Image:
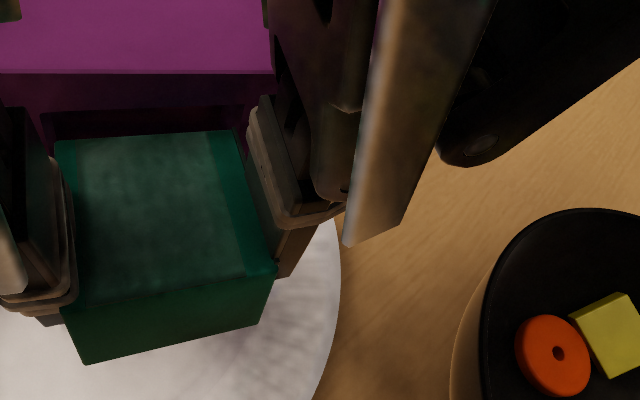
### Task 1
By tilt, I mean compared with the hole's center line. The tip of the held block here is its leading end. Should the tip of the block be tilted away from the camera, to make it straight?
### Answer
No
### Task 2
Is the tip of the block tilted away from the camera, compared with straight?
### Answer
Yes
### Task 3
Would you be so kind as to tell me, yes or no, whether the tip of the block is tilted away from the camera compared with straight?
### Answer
Yes
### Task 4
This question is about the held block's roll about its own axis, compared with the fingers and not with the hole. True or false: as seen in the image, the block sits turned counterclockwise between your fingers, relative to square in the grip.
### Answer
False
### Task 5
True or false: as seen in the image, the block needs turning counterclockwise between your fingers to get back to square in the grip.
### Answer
True
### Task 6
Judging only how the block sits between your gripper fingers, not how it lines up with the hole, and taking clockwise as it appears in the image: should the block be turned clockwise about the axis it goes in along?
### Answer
No
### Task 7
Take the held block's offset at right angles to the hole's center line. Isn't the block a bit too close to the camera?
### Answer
No
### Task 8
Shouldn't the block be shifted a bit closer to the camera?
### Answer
Yes
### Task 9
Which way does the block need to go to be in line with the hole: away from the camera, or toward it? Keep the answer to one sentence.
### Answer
It needs to go toward the camera.
